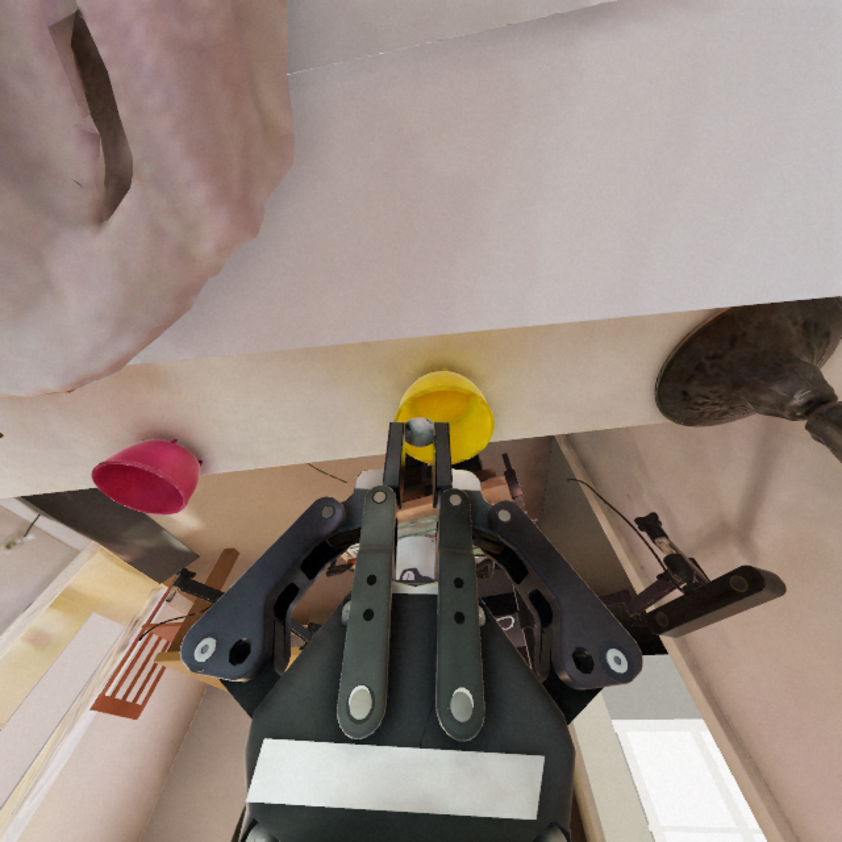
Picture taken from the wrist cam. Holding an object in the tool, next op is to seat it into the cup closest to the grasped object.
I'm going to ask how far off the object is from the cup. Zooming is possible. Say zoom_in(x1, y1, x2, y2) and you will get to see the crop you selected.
zoom_in(260, 250, 500, 490)
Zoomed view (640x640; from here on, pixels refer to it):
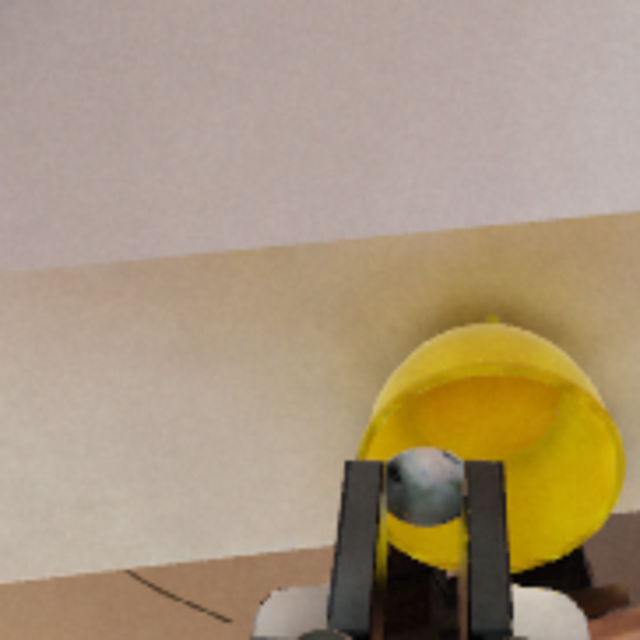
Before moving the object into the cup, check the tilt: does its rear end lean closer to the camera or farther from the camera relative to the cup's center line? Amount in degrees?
4° farther
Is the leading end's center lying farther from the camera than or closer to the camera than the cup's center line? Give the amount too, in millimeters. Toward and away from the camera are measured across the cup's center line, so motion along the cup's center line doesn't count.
11.9 mm closer
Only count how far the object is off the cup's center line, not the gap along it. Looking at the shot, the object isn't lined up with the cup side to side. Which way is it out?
Left
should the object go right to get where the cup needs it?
yes
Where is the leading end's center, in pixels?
[426, 476]
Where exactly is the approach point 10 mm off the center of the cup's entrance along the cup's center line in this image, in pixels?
[491, 512]
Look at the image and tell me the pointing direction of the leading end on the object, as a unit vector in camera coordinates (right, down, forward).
[0.02, -0.67, 0.74]
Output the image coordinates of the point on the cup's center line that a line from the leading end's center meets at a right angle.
[492, 519]
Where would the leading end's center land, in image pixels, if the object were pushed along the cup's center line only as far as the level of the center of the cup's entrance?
[427, 439]
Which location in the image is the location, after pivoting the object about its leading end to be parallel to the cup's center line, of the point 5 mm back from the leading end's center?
[426, 493]
